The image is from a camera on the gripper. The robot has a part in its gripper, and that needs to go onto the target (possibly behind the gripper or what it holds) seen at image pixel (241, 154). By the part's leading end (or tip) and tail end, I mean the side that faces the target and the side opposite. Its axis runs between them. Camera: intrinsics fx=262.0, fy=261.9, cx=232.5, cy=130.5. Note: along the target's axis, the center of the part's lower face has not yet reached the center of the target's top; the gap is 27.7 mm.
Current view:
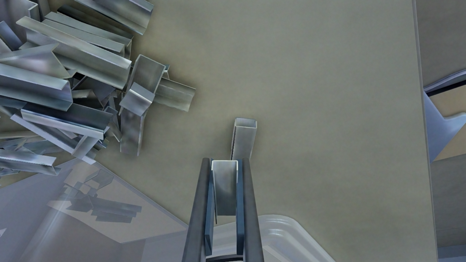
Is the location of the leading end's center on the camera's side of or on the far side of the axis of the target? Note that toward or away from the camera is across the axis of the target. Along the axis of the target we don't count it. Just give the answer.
camera's side
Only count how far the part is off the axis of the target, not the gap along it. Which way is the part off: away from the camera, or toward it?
toward
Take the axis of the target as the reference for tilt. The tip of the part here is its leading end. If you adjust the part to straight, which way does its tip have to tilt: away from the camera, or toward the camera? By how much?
Toward the camera, 4 degrees
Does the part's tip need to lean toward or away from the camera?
It needs to lean toward the camera.
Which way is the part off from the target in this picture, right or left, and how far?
Left, 8 mm
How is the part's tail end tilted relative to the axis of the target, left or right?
right
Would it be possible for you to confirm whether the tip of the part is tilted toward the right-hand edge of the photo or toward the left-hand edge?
It is tilted toward the left-hand edge.
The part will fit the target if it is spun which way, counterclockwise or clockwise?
clockwise
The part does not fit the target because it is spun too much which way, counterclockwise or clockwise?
counterclockwise
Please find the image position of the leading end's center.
(225, 190)
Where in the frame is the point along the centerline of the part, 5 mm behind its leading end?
(225, 198)
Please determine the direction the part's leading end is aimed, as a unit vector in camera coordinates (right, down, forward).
[0.00, -0.67, 0.74]
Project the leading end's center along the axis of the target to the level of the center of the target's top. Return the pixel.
(229, 152)
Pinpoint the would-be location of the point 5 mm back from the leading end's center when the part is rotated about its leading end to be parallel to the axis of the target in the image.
(225, 198)
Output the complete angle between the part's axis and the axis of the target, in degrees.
5°
